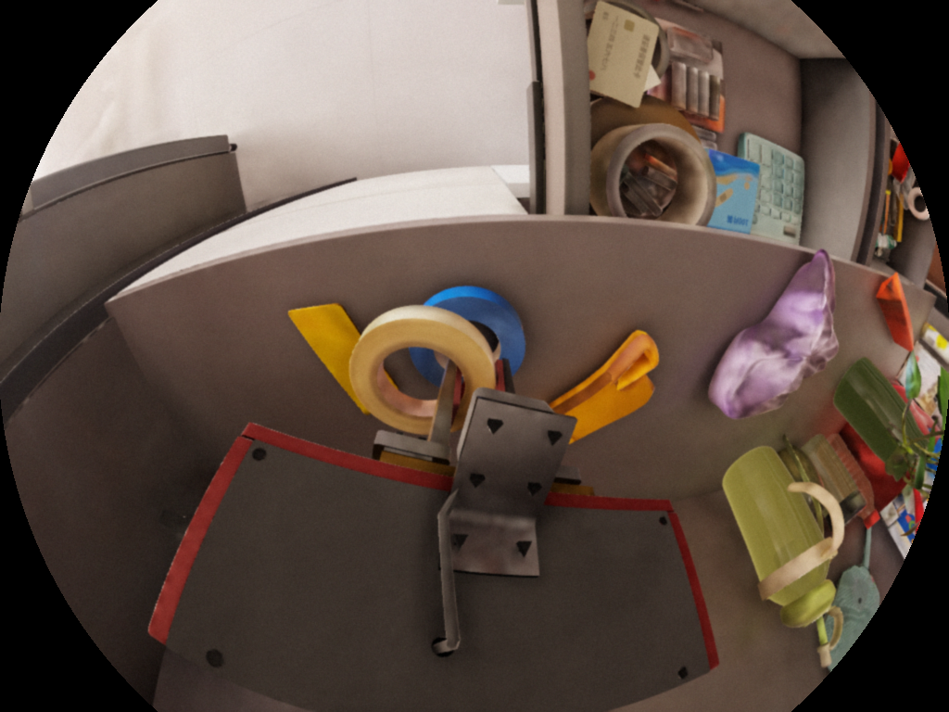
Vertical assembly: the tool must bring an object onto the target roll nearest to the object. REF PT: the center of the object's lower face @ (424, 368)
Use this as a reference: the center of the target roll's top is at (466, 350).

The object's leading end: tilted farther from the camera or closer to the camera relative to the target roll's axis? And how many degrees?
Farther, 1°
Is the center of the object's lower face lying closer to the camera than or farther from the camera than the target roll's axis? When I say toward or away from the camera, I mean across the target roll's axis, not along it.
Closer
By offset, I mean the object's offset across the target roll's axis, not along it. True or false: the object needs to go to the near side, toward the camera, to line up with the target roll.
False
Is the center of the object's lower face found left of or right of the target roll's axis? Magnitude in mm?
Left, 22.2 mm
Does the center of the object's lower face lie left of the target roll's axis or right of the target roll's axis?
Left
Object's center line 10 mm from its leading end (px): (421, 380)
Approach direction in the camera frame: [0.01, -0.57, 0.82]
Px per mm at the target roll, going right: 1.7
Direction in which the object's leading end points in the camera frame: [0.02, -0.57, 0.82]
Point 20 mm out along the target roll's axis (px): (465, 370)
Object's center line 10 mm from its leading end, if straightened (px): (421, 381)
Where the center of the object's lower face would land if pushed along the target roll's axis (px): (431, 336)
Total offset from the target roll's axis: 22.9 mm
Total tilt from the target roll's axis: 1°
